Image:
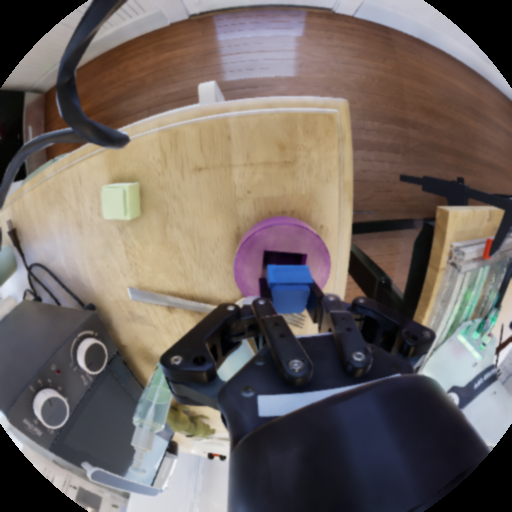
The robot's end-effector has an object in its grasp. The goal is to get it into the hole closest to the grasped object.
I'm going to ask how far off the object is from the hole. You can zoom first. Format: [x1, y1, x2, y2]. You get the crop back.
[250, 220, 350, 320]
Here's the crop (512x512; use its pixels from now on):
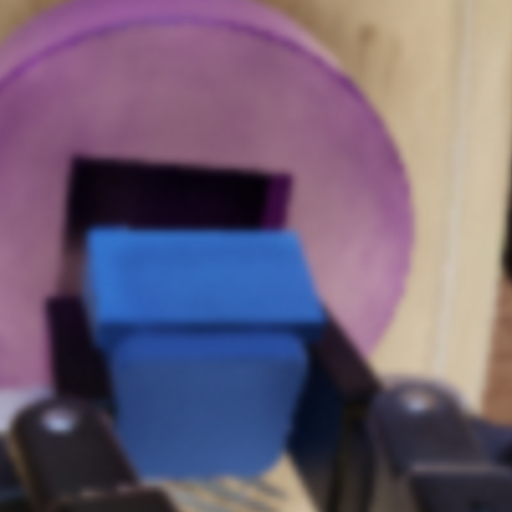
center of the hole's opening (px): [169, 265]
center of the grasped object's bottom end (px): [180, 307]
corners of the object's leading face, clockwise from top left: [87, 228], [297, 229], [259, 374], [72, 377]
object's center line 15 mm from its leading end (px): [194, 378]
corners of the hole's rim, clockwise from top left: [70, 155], [294, 172], [257, 362], [51, 351]
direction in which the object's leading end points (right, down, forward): [-0.04, -0.61, 0.79]
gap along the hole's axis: 10 mm
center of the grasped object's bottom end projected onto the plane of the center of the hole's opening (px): [173, 276]
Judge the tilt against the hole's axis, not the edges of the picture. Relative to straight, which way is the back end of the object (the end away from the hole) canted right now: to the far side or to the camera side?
Far side
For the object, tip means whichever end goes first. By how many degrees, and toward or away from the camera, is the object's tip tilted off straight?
13.8 degrees, toward the camera.
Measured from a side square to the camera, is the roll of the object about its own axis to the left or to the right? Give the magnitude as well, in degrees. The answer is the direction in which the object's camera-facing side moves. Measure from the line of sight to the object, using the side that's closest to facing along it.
15.9° right
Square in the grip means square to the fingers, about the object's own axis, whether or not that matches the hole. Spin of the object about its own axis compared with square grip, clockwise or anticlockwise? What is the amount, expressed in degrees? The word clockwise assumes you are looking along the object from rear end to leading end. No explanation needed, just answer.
2.3° clockwise
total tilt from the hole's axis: 13.8°
